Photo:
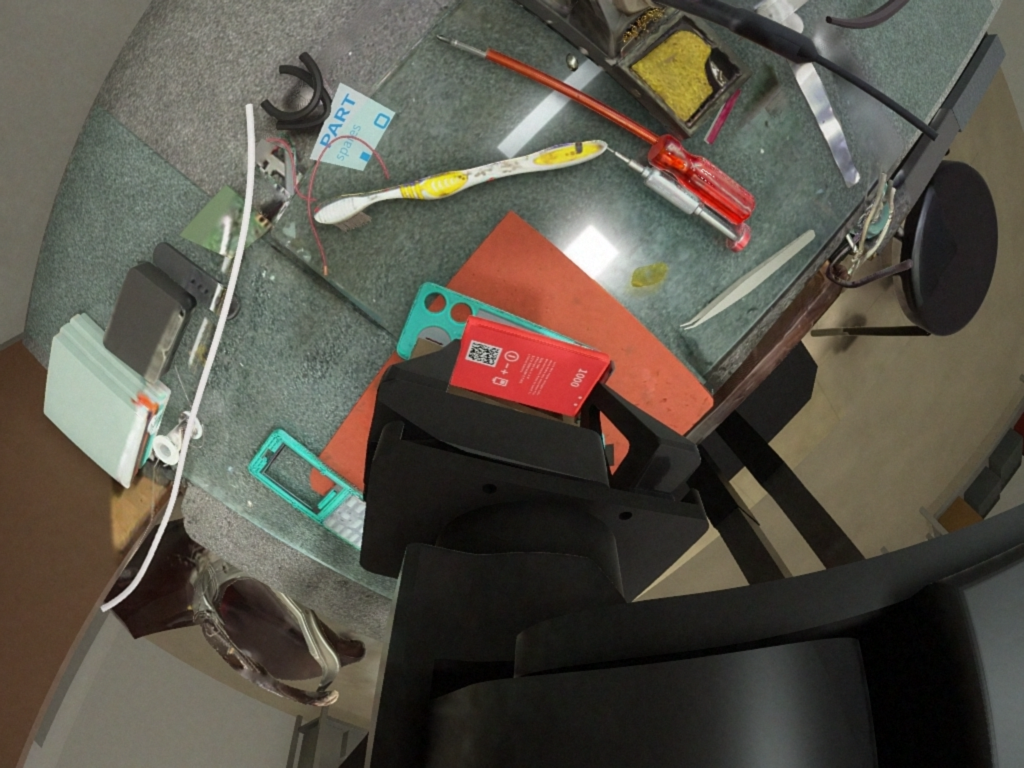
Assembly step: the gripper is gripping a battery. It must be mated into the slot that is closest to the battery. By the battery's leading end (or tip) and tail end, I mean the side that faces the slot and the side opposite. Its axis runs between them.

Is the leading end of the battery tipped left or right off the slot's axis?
right
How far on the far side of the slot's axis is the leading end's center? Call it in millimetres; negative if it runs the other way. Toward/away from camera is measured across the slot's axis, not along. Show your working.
Leading end at [514, 400], slot at [503, 391]
Gap along the axis ≈ 4.4 mm
Pushed straight in, it lands at [511, 406]
Its miss has a component of 8.6 px towards the camera
Scale that way ≈ 1.17 px/mm
Offset = 8.6 / 1.17 = 7.4 mm
Final answer: -7.4
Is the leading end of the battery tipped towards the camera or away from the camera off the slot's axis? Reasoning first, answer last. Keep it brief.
Leading end at [514, 400]
30 mm back along its center line: [534, 358]
If it were straight, that would be at [541, 355]
The difference has a component of 5.2 px towards the camera
At about 1.11 px/mm, that's 5.2 / 1.11 = 4.7 mm
Its tail end leans asin(4.7 / 30) = 9° that way, so its leading end points away from the camera
Final answer: away
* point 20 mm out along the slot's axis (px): [519, 363]
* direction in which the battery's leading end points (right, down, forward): [-0.30, 0.65, 0.70]
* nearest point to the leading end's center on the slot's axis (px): [506, 385]
